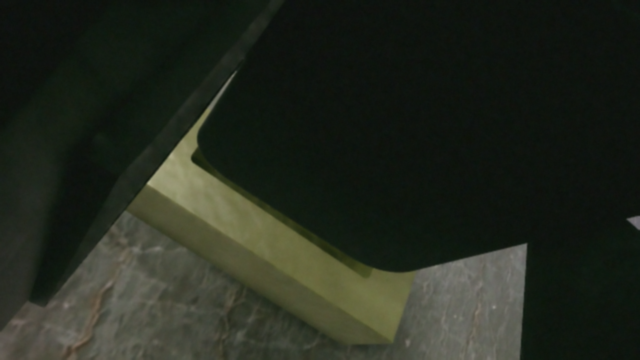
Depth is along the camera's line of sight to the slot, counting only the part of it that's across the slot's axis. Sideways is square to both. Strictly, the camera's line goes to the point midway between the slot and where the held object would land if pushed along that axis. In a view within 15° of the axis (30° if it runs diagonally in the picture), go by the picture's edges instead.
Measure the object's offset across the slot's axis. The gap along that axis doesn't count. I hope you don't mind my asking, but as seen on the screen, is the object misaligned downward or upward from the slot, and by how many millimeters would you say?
Downward, 0.7 mm
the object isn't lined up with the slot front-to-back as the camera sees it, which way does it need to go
back, away from the camera
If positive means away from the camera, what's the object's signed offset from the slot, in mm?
-10.8 mm
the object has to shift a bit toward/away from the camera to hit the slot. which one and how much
away, 10.8 mm
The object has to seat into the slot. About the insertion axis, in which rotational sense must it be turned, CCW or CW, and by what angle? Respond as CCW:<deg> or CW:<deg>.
CW:2
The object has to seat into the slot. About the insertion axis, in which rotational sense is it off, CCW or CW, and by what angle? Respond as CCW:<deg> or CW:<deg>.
CCW:2
